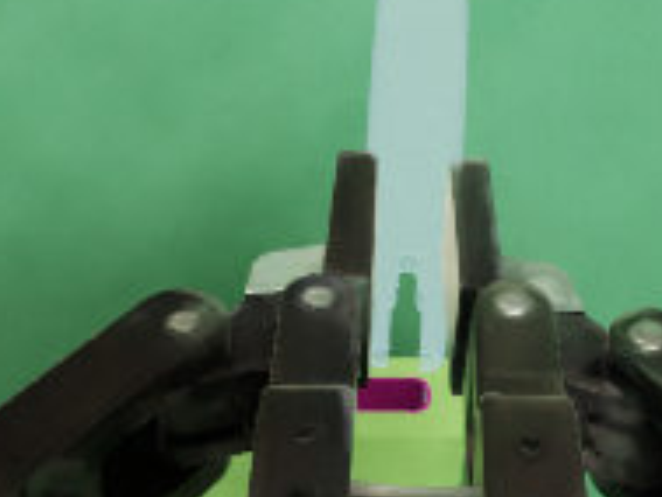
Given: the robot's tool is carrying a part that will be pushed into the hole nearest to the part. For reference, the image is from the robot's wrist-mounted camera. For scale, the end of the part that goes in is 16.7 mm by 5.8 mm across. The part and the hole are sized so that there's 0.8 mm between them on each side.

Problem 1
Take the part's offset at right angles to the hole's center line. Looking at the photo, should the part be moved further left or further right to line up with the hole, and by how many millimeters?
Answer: Further left, 4 mm
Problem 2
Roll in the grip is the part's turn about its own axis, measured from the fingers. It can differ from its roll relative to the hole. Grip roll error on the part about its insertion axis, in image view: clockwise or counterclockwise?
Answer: clockwise
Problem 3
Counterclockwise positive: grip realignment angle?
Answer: +4.3°
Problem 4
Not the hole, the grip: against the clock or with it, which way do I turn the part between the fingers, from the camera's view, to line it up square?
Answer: against
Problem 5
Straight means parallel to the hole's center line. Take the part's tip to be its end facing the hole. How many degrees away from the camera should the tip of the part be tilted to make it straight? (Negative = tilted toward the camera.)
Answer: 8.9°
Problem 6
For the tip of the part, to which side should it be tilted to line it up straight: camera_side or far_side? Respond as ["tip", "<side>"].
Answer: ["tip", "far_side"]
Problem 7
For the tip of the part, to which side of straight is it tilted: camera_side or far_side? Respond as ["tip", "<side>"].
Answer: ["tip", "camera_side"]
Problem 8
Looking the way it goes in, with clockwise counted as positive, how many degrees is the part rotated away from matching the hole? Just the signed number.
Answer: +5.9
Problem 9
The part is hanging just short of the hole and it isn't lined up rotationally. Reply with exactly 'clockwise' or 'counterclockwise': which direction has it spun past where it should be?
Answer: clockwise
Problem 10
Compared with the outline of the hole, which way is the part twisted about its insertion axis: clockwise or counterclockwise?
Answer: It's twisted clockwise.
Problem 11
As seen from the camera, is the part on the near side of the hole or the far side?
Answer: far
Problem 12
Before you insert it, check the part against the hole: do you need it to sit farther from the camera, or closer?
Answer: Closer
